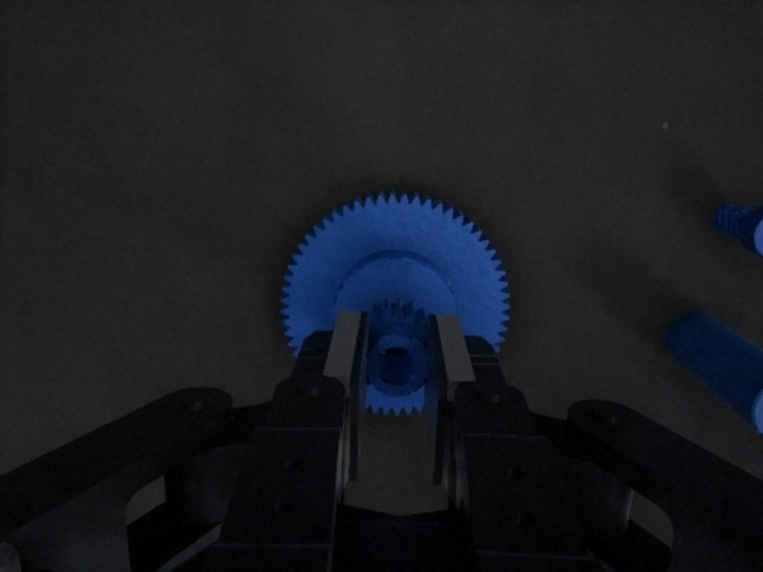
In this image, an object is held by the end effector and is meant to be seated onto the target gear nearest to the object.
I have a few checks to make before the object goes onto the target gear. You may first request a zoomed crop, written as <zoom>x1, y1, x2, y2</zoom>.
<zoom>260, 160, 540, 440</zoom>
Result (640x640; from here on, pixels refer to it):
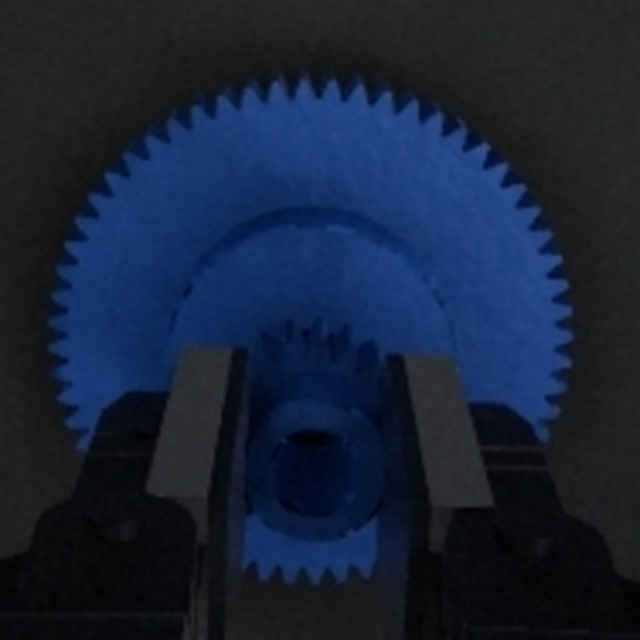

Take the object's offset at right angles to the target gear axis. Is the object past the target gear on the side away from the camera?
Yes

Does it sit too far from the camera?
Yes.

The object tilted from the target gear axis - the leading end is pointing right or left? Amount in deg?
0.5 degrees left
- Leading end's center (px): (311, 411)
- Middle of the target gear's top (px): (310, 368)
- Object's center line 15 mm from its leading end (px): (314, 455)
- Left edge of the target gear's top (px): (162, 371)
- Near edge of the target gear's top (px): (307, 223)
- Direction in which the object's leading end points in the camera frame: [0.00, -0.23, 0.97]
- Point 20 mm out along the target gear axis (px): (312, 429)
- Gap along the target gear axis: 1.5 mm
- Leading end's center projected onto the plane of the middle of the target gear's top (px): (311, 407)
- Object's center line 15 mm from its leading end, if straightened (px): (312, 459)
